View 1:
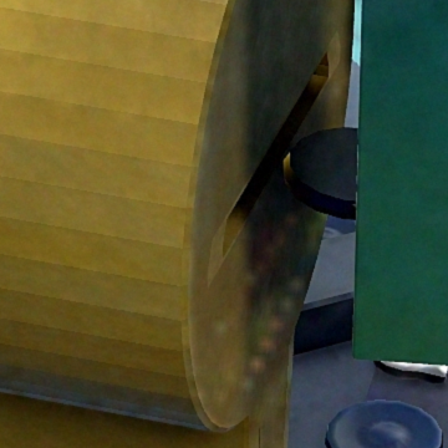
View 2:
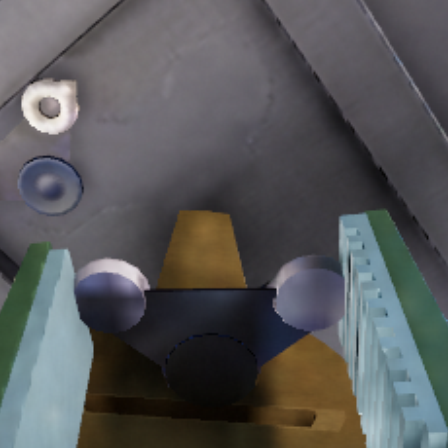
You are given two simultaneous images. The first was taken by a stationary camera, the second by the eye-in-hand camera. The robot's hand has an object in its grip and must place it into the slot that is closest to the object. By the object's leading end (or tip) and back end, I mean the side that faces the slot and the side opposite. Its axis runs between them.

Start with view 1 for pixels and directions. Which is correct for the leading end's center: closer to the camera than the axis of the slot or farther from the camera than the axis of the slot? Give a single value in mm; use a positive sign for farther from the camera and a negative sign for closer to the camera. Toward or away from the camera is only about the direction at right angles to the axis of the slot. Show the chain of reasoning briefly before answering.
View 1: leading end at (283, 159), slot at (279, 146)
View 2: leading end at (211, 406), slot at (198, 410)
Let g be the gap along the axis, d the offset away from view 1's camera, and s the offset downward in view 1
s ≈ 1.4 mm
In view 1 it looks 0.8 mm out along the axis: 0.97 g + 0.24 d = 0.8
In view 2 it looks 2.4 mm across the axis (right is positive): -0.87 d + 0.5 s = 2.4
Solving: g = 1.3 mm, d = -2.0 mm
Answer: -2.0
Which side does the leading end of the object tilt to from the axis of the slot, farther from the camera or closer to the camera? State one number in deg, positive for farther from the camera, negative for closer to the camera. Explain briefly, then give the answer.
If it were straight, the object would be seen about 76° from end-on
It's seen about 83° from end-on
Its back end leans 83 - 76 = 7° farther from the camera, so its leading end points closer to the camera
Answer: -7
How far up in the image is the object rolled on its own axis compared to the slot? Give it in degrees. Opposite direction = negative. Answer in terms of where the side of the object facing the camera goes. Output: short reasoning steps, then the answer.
Across its leading end, its midline runs from (282, 167) to (284, 150)
Matched to the slot, that would run from (282, 167) to (284, 150)
So it's rolled about 0°
Answer: 0
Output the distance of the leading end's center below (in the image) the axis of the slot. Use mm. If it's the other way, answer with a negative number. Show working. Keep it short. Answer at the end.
Leading end at (283, 159), slot at (279, 146)
Gap along the axis ≈ 1.3 mm
Pushed straight in, it lands at (273, 157)
Its miss has a component of 11.5 px down in the image
Scale that way ≈ 8.27 px/mm
Offset = 11.5 / 8.27 = 1.4 mm
Answer: 1.4
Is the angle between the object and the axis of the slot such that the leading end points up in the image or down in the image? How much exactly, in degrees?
Up, 1°
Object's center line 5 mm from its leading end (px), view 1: (324, 166)
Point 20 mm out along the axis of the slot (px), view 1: (439, 174)
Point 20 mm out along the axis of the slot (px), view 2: (206, 327)
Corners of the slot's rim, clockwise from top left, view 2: (82, 394), (315, 410), (318, 428), (79, 411)
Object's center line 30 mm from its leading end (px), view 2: (210, 265)
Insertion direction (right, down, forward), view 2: [-0.04, 0.80, 0.60]
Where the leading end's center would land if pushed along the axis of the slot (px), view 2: (211, 411)
